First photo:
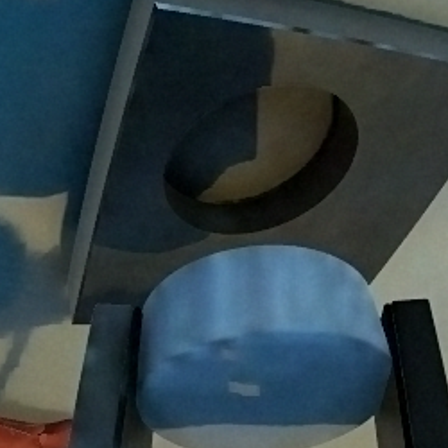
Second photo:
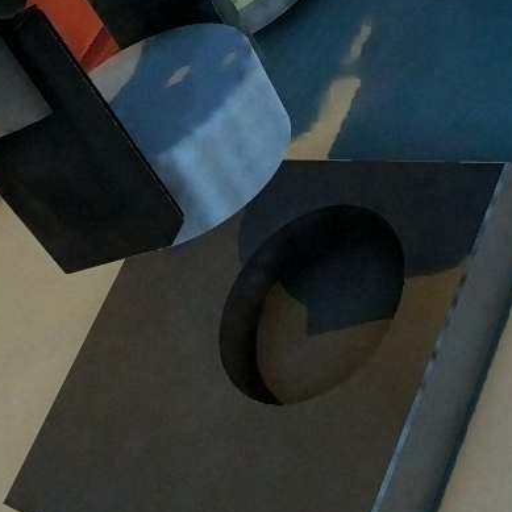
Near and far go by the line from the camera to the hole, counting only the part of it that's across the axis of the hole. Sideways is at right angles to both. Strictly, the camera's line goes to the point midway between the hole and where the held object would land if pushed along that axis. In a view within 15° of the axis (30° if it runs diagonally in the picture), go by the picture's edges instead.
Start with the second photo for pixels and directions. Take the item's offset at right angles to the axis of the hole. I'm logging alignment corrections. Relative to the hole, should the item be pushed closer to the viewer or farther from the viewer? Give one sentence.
It should be pushed closer to the viewer.
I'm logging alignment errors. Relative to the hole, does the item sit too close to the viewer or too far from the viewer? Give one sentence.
It sits too far from the viewer.
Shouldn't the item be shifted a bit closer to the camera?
Yes
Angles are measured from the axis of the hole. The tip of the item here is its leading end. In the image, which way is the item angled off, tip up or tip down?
Tip down
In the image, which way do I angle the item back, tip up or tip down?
Tip up
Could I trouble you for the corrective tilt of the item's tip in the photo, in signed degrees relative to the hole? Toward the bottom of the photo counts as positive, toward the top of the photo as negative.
-15°
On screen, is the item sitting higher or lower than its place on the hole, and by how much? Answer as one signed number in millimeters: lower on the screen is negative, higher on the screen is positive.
+4.2 mm
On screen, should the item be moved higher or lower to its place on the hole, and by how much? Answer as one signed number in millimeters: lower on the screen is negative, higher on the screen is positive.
-4.2 mm
